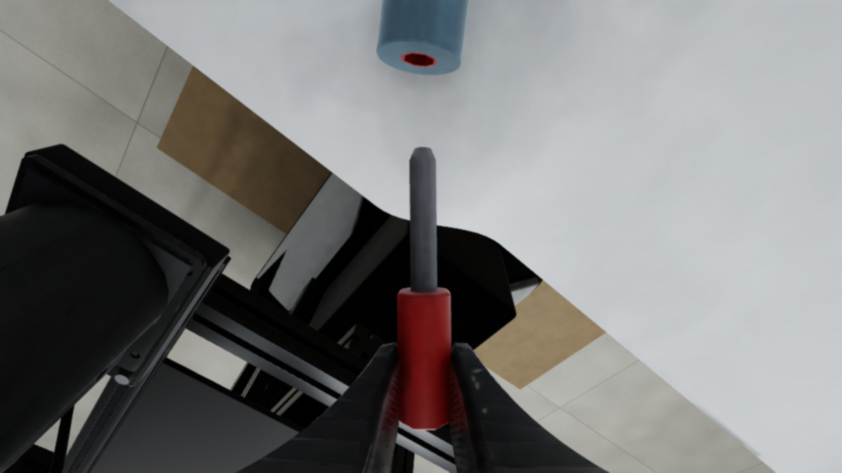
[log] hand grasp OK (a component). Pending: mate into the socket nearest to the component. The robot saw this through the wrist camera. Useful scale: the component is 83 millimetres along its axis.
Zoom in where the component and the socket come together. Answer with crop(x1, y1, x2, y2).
crop(230, 10, 540, 320)
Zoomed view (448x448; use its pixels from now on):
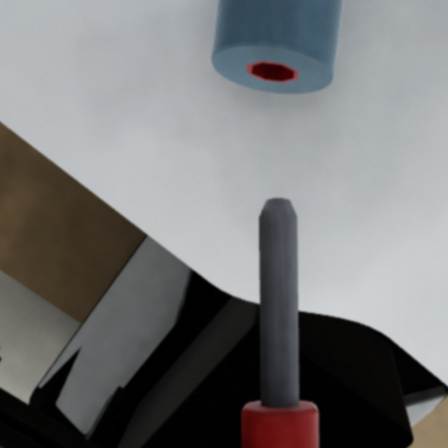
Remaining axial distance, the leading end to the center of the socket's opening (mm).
25.4 mm
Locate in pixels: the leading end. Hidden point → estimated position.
(278, 200)
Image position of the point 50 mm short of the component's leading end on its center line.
(280, 436)
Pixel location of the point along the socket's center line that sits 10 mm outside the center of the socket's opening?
(266, 122)
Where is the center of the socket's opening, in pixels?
(272, 72)
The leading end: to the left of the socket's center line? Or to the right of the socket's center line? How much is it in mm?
Right, 4.3 mm
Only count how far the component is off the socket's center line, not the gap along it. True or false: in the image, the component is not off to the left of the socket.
True
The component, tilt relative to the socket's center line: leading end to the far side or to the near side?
Far side
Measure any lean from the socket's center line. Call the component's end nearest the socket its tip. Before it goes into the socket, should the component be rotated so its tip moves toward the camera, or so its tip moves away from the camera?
It should be rotated so its tip moves toward the camera.
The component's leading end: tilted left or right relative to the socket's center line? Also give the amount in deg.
Left, 7°
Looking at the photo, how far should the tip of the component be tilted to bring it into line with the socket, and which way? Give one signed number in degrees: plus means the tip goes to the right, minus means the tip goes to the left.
7°
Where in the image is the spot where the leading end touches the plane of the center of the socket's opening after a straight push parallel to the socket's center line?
(293, 75)
